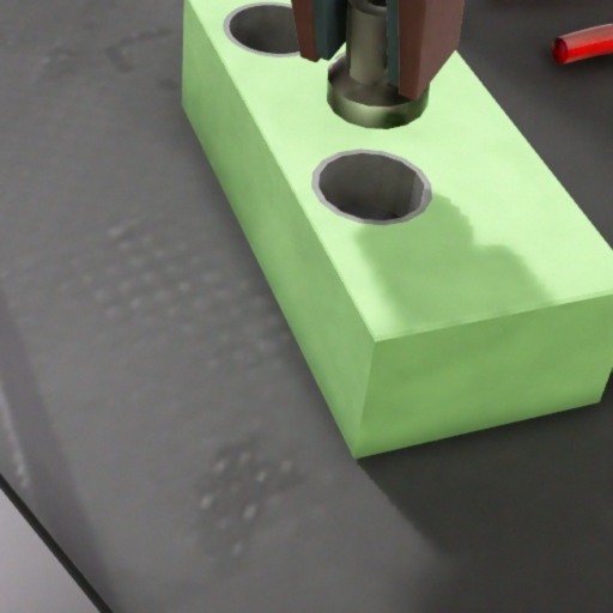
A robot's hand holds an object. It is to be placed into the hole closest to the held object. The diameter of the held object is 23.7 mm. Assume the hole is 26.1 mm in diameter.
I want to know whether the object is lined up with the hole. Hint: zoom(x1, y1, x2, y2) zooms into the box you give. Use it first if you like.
zoom(170, 0, 520, 350)
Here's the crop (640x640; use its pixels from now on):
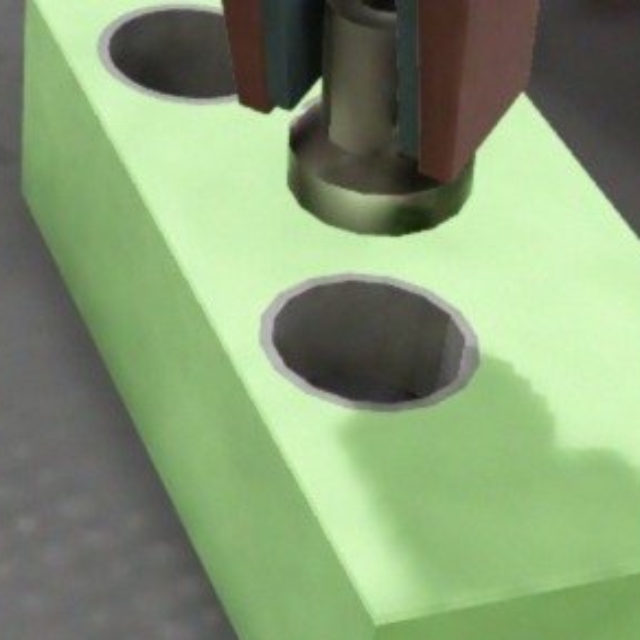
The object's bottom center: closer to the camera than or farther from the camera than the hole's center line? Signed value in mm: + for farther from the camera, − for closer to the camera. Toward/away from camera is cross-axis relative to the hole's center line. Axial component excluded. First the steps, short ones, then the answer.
Bottom at (379, 177), hole at (369, 340)
Gap along the axis ≈ 22.9 mm
Pushed straight in, it lands at (357, 319)
Its miss has a component of 18.9 px farther from the camera
Scale that way ≈ 4.53 px/mm
Offset = 18.9 / 4.53 = 4.2 mm
Answer: 4.2
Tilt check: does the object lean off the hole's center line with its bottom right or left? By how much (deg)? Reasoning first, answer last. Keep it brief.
Bottom at (379, 177)
20 mm back along its center line: (388, 45)
If it were straight, that would be at (400, 41)
The difference has a component of 10.5 px left
At about 8.18 px/mm, that's 10.5 / 8.18 = 1.3 mm
Its tail end leans asin(1.3 / 20) = 4° that way, so its bottom points right
Answer: 4° right
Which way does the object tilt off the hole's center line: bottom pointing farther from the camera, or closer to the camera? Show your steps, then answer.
If it were straight, the object would be seen about 56° from end-on
It's seen about 53° from end-on
Its tail end leans 56 - 53 = 3° closer to the camera, so its bottom points farther from the camera
Answer: farther
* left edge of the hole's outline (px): (271, 325)
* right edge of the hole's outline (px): (468, 355)
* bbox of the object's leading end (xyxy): [287, 122, 472, 236]
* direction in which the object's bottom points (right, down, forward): [-0.02, 0.68, 0.73]
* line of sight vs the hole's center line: 52°
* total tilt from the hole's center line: 5°
